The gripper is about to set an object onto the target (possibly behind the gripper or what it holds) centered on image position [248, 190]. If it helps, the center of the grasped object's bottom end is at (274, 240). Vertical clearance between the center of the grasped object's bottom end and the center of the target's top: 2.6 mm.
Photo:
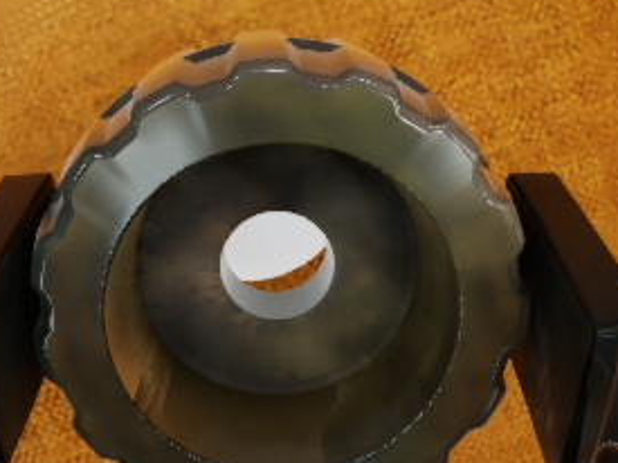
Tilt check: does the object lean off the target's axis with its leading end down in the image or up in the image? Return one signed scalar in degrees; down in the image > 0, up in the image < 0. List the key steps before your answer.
Leading end at (274, 240)
30 mm back along its center line: (282, 316)
If it were straight, that would be at (288, 302)
The difference has a component of 14.0 px down in the image
At about 8.4 px/mm, that's 14.0 / 8.4 = 1.7 mm
Its back end leans asin(1.7 / 30) = 3° that way, so its leading end points up in the image
Answer: -3
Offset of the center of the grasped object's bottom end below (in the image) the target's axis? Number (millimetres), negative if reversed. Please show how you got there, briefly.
Leading end at (274, 240), target at (248, 190)
Gap along the axis ≈ 2.6 mm
Pushed straight on, it lands at (273, 236)
Its miss has a component of 46.7 px down in the image
Scale that way ≈ 6.62 px/mm
Offset = 46.7 / 6.62 = 7.1 mm
Answer: 7.1
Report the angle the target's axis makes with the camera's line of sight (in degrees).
10 deg
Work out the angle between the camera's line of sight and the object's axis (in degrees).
17 deg
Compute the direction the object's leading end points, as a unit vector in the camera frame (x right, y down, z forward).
[-0.05, -0.26, 0.96]
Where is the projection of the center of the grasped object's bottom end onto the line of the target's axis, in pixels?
(248, 193)
